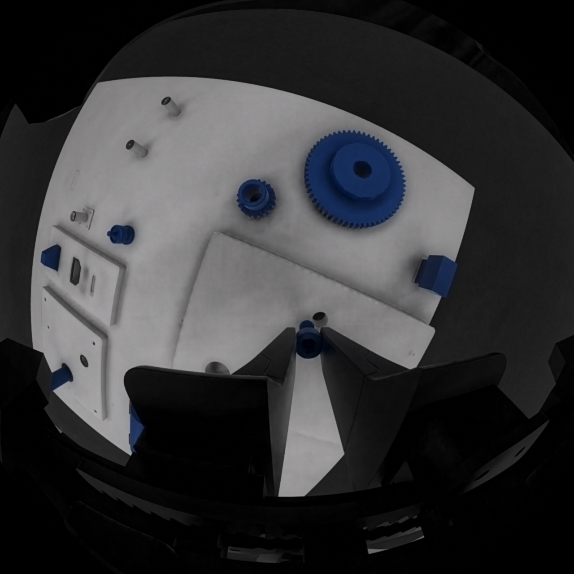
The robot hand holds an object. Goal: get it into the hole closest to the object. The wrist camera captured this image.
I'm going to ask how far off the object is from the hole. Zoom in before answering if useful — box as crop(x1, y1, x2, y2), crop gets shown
crop(250, 270, 350, 370)
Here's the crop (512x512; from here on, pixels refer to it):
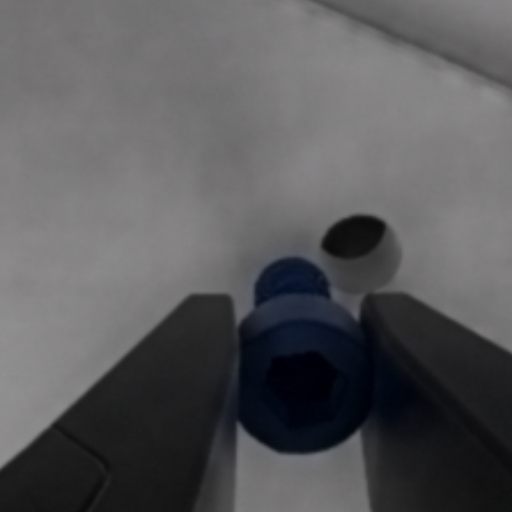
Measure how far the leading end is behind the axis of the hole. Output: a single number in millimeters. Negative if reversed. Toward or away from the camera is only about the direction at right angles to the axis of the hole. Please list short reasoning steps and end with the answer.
Leading end at (291, 291), hole at (360, 255)
Gap along the axis ≈ 2.8 mm
Pushed straight in, it lands at (290, 284)
Its miss has a component of 11.7 px away from the viewer
Scale that way ≈ 8.66 px/mm
Offset = 11.7 / 8.66 = 1.4 mm
=> +1.4
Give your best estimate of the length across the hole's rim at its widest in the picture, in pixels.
82 px
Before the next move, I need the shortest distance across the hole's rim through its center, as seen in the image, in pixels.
77 px
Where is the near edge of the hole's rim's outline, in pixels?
(351, 216)
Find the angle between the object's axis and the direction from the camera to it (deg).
18°
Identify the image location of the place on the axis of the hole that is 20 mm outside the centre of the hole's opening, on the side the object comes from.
(380, 313)
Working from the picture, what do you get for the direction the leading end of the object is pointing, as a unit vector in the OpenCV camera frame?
[0.04, -0.13, 0.99]
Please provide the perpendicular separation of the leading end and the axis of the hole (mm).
8.3 mm
